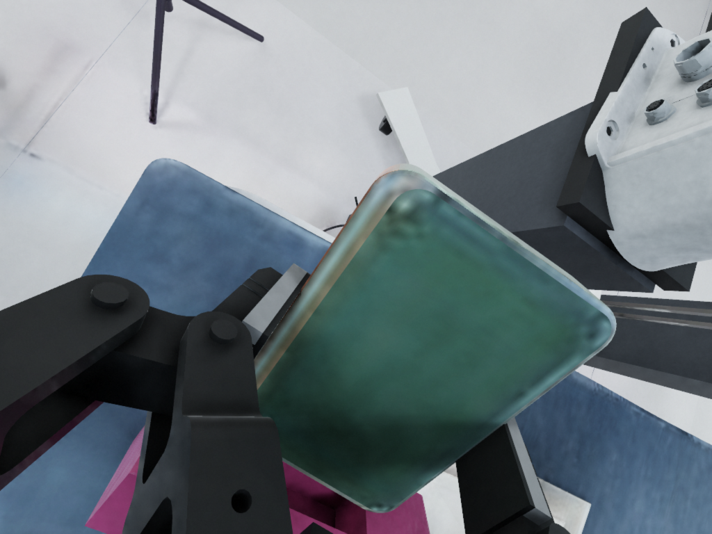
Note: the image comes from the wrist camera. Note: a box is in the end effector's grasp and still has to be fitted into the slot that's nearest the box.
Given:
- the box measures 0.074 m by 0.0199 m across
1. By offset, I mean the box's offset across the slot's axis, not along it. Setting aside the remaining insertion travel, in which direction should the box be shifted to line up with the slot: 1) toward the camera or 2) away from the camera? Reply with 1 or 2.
2
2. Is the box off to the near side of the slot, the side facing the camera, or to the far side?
near
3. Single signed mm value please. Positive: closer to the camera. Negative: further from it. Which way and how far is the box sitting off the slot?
3
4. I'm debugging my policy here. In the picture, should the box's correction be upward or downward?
Downward
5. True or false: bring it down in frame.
True
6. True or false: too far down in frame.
False
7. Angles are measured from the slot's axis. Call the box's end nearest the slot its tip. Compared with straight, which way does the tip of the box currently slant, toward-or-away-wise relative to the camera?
Away from the camera
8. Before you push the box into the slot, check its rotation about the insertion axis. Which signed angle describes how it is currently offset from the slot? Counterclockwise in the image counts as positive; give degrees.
-9°
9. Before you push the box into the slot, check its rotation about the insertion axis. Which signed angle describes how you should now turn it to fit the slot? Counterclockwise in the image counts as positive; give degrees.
+9°
